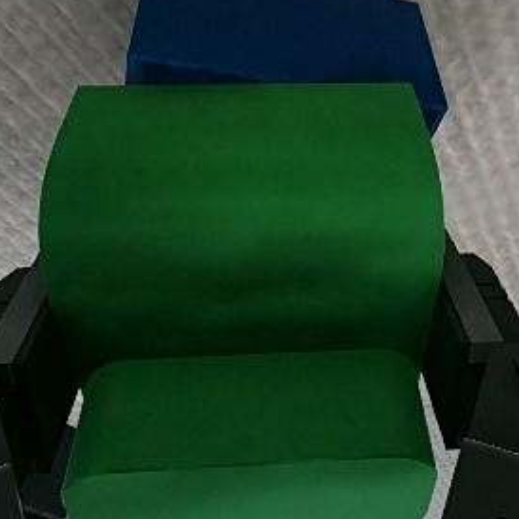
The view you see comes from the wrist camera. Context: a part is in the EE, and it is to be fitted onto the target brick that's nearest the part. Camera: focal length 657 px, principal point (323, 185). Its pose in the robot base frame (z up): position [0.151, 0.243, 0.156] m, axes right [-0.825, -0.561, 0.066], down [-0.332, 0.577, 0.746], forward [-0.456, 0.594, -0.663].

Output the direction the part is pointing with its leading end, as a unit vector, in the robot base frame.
[-0.08, 0.14, -0.99]
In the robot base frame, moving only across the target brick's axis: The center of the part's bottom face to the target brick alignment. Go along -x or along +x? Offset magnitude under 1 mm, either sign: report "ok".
-x
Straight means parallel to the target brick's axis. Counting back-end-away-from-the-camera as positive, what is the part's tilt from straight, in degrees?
-9.2 degrees
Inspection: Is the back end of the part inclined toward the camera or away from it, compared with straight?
The back end is inclined 9.2° toward the camera.
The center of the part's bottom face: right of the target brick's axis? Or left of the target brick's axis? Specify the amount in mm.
2.5 mm left
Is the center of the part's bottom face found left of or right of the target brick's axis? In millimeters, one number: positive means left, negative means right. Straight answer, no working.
2.5
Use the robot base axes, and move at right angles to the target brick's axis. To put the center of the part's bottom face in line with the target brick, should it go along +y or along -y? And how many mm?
1.4 mm -y
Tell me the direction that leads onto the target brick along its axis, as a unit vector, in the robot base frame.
[0.00, 0.00, -1.00]
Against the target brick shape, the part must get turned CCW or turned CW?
CW
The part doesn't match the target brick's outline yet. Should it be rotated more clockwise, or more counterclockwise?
It should be rotated more clockwise.
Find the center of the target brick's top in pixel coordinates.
(265, 188)
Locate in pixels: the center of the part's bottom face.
(253, 209)
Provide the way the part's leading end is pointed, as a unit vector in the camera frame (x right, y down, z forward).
[-0.08, -0.63, 0.77]
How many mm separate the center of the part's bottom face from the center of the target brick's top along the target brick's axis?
5.8 mm
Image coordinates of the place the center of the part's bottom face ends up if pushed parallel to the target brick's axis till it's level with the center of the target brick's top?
(253, 189)
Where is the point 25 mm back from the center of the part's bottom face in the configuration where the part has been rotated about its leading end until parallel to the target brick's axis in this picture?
(253, 309)
